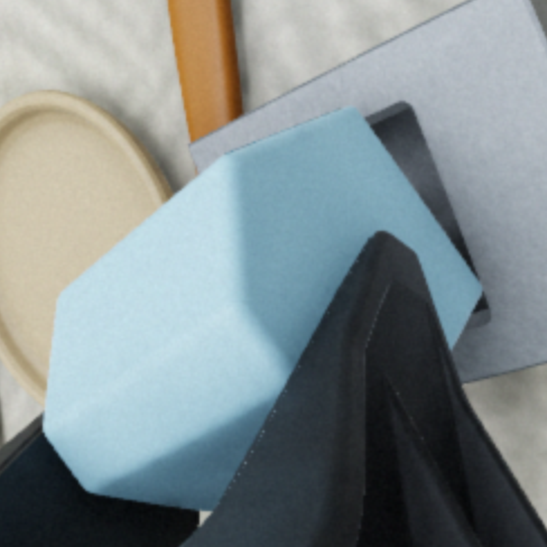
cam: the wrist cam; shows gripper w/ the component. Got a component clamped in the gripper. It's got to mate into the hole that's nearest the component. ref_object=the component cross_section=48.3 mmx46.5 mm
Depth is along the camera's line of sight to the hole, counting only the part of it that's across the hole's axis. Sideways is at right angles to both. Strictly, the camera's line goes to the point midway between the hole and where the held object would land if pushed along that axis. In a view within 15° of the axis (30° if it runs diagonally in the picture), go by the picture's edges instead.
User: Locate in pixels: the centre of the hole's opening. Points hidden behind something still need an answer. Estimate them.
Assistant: (358, 244)

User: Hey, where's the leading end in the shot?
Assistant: (339, 251)

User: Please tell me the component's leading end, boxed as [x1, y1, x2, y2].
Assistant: [206, 101, 487, 383]

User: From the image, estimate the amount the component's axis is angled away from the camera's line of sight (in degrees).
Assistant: 27.5 degrees

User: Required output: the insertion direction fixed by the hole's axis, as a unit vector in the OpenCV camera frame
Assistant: [0.53, -0.15, 0.84]

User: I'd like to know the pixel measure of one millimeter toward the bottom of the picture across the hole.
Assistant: 4.4

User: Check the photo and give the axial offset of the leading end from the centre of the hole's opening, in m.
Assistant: 0.0083 m

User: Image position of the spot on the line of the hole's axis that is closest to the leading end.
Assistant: (340, 252)

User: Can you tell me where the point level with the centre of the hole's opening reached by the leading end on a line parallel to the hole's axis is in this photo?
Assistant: (357, 243)

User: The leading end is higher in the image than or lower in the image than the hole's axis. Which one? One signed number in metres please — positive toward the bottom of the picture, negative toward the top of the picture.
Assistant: -0.0003

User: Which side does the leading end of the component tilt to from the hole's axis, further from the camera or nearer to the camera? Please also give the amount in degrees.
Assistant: Further, 6.4 degrees

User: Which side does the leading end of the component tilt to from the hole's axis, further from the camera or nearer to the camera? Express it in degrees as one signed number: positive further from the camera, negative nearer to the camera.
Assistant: 6.4

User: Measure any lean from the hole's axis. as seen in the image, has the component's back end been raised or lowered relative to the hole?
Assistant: it's been lowered.

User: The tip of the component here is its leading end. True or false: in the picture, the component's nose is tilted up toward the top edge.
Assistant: True

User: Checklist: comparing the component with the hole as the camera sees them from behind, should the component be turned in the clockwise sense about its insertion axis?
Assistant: Yes

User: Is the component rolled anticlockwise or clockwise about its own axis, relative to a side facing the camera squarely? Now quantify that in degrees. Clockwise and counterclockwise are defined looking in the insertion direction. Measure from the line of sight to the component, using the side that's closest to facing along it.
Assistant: Clockwise, 6.0 degrees

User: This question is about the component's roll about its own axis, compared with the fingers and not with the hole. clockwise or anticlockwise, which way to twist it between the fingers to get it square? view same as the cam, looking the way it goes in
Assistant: clockwise

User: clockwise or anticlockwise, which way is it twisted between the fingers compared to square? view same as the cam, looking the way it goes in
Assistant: anticlockwise
